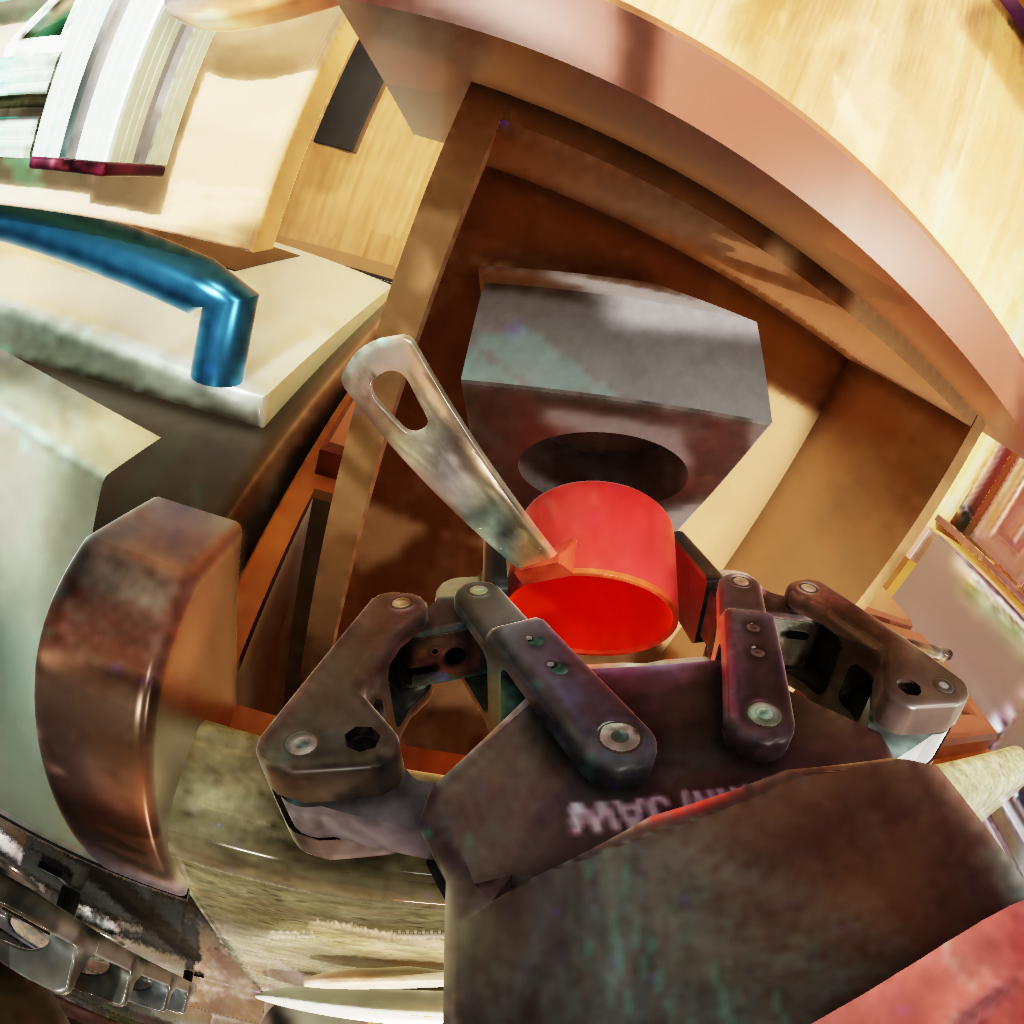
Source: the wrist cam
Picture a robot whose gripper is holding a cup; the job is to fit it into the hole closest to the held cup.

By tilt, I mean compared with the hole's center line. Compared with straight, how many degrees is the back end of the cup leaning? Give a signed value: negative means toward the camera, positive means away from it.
-18°
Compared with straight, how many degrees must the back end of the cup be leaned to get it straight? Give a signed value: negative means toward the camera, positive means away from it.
+18°
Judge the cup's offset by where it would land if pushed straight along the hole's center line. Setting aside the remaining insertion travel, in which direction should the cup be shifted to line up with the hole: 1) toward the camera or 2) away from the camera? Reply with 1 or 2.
1
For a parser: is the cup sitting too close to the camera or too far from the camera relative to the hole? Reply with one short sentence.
It is too far from the camera.
